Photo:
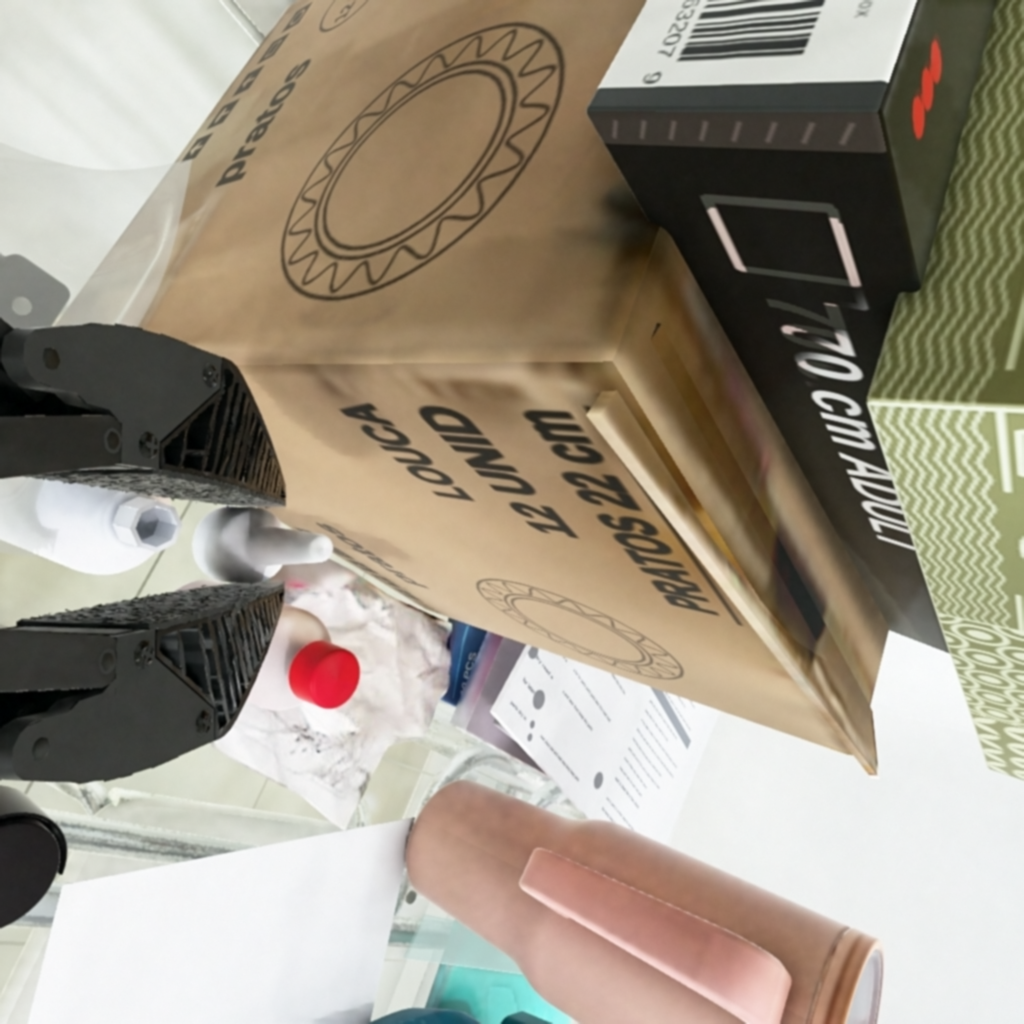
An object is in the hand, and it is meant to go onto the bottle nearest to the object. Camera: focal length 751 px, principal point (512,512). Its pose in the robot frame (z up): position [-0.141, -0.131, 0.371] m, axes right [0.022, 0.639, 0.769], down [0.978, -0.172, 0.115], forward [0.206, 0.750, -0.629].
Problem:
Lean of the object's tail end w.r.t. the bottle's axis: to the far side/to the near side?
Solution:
Near side
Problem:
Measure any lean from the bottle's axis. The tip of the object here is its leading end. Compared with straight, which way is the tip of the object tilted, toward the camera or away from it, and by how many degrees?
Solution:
Away from the camera, 4°
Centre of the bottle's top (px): (156,526)
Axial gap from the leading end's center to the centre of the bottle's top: 33.9 mm
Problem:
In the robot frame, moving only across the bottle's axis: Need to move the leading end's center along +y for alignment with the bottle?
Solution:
No
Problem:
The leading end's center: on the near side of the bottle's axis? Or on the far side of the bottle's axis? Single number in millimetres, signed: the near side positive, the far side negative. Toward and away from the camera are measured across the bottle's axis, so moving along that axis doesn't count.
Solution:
-2.2
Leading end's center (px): (227,544)
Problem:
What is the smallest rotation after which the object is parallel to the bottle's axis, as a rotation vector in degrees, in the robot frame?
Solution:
[-1, 7, 0]
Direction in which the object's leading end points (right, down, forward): [-0.75, 0.01, 0.66]
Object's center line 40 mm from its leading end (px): (317,547)
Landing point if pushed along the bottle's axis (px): (164,527)
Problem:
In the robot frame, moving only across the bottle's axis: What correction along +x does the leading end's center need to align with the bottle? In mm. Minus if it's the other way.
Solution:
-0.6
